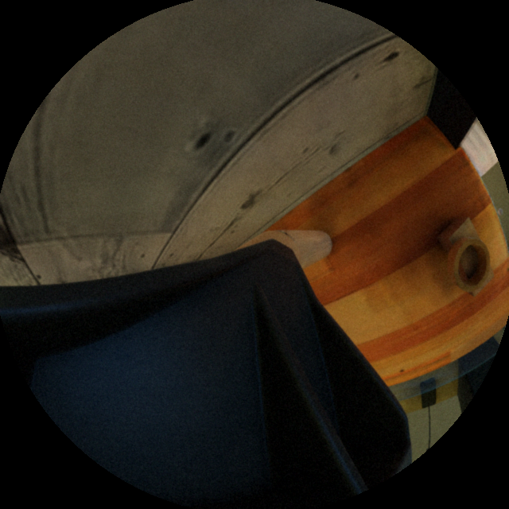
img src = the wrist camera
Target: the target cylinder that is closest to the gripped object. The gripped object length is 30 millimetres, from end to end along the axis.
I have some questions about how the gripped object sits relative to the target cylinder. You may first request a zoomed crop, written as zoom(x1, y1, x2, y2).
zoom(240, 190, 350, 300)
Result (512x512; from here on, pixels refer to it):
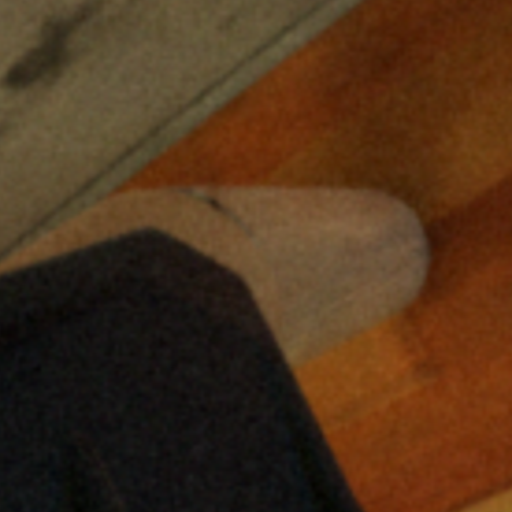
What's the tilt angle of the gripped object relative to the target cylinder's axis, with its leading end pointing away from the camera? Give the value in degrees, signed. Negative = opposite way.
6.9
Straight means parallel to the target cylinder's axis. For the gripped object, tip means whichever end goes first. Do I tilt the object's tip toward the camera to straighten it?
Yes.
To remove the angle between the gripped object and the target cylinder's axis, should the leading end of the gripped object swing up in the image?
no
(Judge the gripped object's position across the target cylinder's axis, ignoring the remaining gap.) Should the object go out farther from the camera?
Yes
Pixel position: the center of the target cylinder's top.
(167, 304)
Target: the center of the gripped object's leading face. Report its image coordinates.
(160, 309)
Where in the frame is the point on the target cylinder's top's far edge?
(75, 326)
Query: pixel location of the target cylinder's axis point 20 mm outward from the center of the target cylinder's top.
(74, 326)
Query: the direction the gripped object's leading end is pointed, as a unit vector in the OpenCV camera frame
[0.42, -0.34, 0.84]
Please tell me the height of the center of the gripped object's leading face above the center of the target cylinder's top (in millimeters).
7.5 mm
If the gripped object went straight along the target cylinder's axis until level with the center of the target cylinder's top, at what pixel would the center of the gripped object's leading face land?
(190, 301)
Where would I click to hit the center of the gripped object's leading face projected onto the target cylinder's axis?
(136, 311)
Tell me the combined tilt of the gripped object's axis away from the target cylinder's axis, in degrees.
16.4 degrees
